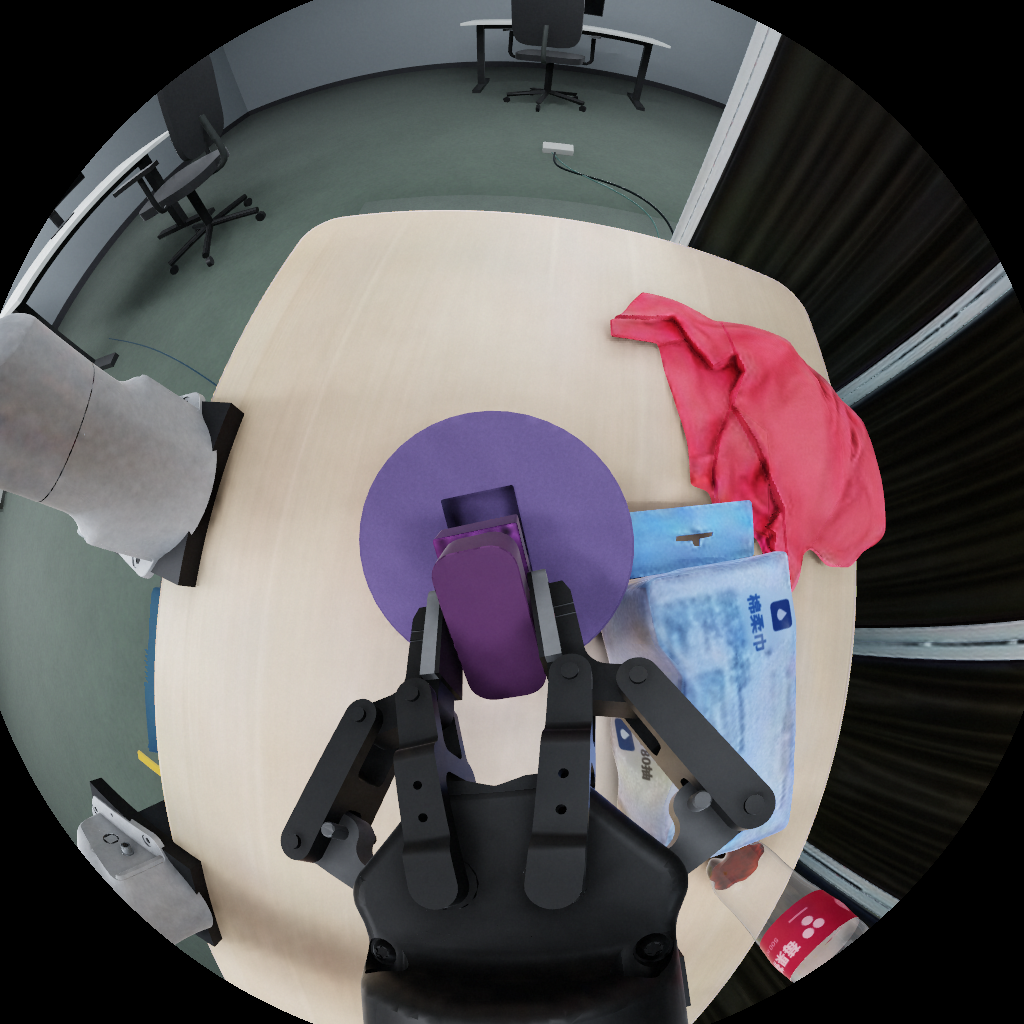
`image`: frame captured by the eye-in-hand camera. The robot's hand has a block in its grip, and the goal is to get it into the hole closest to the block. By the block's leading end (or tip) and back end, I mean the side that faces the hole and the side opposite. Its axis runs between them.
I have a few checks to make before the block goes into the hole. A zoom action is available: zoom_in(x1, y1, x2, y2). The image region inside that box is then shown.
zoom_in(380, 420, 670, 710)
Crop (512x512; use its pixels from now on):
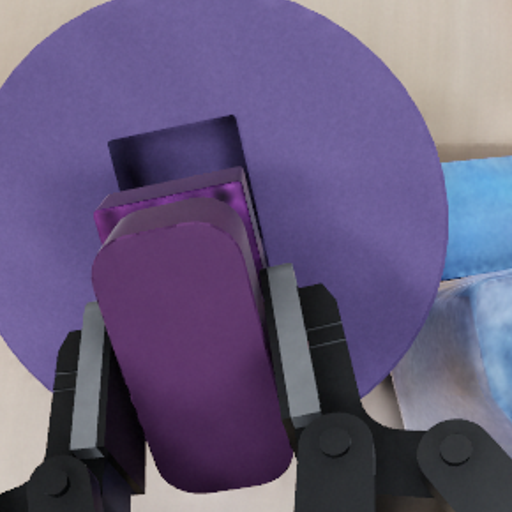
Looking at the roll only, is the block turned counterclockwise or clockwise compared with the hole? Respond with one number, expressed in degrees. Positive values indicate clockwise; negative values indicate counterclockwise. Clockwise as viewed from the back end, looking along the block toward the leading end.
-1
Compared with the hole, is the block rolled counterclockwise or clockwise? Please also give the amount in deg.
1 deg counterclockwise
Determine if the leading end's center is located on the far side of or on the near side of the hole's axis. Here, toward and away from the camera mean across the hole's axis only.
Far side
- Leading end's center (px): [207, 305]
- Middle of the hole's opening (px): [198, 243]
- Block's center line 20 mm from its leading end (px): [201, 345]
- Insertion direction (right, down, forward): [0.04, -0.20, 0.98]
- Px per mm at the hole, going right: 3.6
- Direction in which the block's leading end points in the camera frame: [0.03, -0.21, 0.98]
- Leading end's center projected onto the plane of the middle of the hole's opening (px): [216, 256]
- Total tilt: 0 deg
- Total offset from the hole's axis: 6 mm
